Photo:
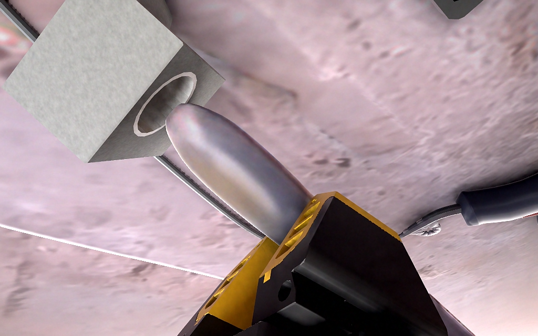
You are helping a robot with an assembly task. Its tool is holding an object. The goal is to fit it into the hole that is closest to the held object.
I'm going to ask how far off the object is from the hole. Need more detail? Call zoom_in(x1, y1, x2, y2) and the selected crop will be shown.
zoom_in(110, 60, 330, 280)
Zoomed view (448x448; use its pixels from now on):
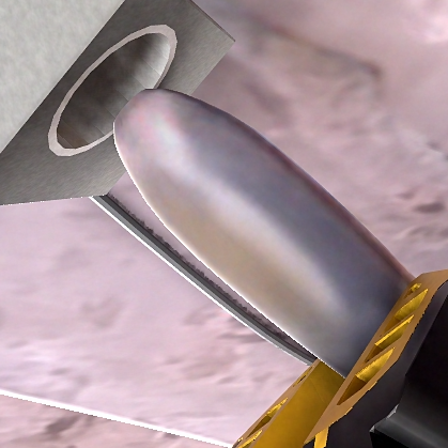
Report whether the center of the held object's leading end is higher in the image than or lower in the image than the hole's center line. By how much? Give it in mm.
0 mm
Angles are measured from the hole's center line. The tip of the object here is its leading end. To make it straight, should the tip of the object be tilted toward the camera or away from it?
The tip should be tilted 7° away from the camera.
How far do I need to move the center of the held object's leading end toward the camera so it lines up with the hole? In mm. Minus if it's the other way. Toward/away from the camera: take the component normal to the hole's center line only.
+10
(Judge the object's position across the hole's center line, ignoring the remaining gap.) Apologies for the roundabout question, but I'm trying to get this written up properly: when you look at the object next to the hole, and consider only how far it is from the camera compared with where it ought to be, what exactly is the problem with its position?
It's too far from the camera
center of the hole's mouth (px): [116, 92]
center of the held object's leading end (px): [130, 107]
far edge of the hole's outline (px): [135, 110]
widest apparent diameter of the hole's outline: 152 px
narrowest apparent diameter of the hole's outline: 58 px
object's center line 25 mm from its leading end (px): [211, 179]
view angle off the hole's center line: 69°
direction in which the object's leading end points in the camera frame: [-0.74, -0.67, -0.12]
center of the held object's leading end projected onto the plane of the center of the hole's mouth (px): [127, 103]
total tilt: 7°
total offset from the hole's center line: 10 mm
